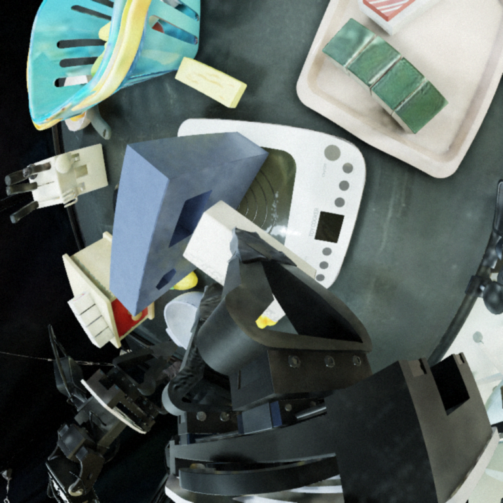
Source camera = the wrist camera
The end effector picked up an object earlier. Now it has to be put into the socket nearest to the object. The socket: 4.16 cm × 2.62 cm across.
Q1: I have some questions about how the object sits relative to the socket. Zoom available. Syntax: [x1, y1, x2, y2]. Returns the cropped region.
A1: [140, 160, 260, 280]
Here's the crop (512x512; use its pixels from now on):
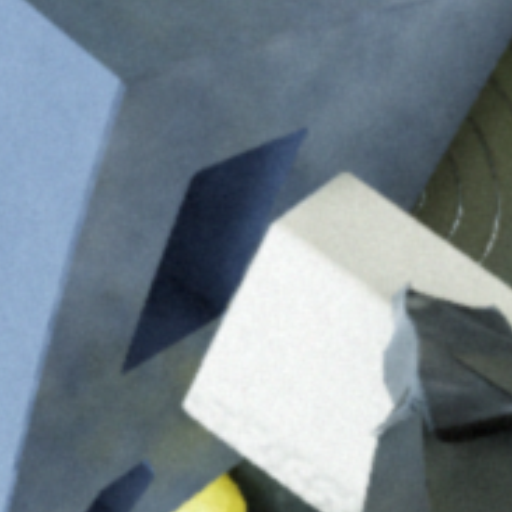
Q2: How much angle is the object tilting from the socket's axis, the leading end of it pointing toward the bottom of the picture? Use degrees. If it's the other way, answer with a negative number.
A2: 4
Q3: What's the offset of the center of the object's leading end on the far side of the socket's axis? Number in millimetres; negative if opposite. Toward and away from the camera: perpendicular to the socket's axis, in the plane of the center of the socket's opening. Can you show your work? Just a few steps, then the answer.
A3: Leading end at [259, 290], socket at [210, 253]
Gap along the axis ≈ 13.3 mm
Pushed straight in, it lands at [193, 233]
Its miss has a component of 25.9 px to the near side
Scale that way ≈ 2.54 px/mm
Offset = 25.9 / 2.54 = 10.2 mm
Final answer: -10.2
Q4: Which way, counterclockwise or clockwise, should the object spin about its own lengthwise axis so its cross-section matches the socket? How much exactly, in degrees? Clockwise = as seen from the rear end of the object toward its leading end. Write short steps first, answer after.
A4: Across its leading end, its midline runs from [215, 374] to [310, 192]
Matched to the socket, that would run from [218, 372] to [308, 193]
So it's rolled about 2° clockwise
Final answer: Counterclockwise, 2°
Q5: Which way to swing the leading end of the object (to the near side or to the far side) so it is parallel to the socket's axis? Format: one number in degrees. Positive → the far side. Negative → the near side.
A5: 7
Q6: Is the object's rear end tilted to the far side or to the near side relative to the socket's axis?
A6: Far side
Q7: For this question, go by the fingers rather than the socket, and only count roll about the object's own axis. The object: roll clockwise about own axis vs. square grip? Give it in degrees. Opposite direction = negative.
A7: -1
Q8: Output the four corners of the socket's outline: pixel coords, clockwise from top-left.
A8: [193, 172], [309, 125], [223, 314], [118, 377]
